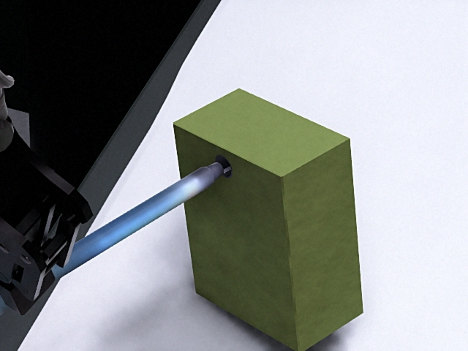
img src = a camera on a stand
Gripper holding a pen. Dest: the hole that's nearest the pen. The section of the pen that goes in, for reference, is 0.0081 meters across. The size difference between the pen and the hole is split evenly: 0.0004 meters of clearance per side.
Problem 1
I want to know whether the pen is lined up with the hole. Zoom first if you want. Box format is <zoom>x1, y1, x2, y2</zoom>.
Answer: <zoom>150, 130, 250, 230</zoom>
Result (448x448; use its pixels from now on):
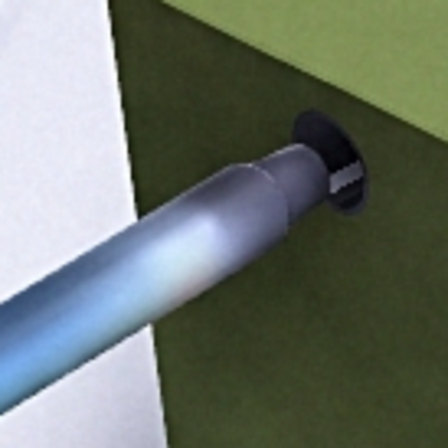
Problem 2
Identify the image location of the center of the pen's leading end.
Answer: (306, 173)
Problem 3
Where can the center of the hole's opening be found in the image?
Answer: (330, 162)
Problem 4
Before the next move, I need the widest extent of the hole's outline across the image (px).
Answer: 101
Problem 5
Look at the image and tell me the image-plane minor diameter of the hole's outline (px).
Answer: 53
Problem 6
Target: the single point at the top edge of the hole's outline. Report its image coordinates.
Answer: (305, 117)
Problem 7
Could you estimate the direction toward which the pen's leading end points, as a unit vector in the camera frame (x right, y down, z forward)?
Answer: [0.66, -0.41, 0.63]
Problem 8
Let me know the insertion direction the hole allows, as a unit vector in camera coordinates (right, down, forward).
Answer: [0.74, -0.41, 0.53]
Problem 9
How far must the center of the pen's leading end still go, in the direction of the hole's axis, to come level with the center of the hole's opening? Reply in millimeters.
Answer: 2.3 mm
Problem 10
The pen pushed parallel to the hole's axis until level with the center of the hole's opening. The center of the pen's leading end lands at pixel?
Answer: (326, 162)
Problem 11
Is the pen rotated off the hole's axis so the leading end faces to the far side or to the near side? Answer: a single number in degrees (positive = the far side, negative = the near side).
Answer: 7
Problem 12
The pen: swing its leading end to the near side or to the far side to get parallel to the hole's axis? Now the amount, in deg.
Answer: 7° to the near side
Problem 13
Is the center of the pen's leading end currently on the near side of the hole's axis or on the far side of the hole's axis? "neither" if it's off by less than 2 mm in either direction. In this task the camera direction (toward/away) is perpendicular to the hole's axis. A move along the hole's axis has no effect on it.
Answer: neither
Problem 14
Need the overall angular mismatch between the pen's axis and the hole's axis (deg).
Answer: 7
